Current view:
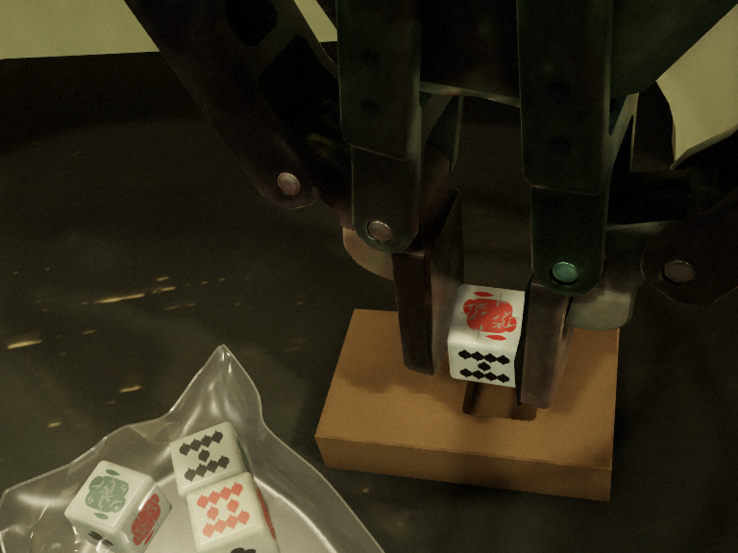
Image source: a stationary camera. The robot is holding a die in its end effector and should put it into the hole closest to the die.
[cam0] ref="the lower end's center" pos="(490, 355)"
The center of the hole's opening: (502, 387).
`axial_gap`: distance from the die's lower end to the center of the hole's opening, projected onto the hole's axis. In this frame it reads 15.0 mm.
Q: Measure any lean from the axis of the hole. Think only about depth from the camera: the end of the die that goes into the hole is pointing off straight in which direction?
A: Away from the camera

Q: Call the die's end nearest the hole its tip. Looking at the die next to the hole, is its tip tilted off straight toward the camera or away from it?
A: Its tip is tilted off away from the camera.

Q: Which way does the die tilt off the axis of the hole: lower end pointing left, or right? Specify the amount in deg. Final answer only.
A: 1.9° left

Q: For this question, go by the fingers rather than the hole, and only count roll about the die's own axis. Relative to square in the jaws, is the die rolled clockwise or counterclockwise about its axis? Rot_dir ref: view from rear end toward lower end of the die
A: Counterclockwise

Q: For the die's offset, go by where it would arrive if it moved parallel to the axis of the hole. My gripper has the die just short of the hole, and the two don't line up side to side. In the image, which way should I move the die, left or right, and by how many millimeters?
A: Right, 2.0 mm

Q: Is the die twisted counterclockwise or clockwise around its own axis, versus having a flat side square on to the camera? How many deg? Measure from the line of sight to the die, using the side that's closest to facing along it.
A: 11.2° clockwise

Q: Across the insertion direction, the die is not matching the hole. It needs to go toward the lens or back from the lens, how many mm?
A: Back from the lens, 1.6 mm.

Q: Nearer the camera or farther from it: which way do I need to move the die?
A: Farther from it.
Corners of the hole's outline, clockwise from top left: (472, 355), (542, 361), (535, 421), (461, 414)
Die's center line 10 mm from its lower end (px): (489, 330)
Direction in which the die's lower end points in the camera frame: [0.13, 0.61, 0.78]
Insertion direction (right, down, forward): [0.17, 0.68, 0.72]
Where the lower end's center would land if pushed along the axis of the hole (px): (494, 393)
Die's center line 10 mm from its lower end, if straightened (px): (487, 327)
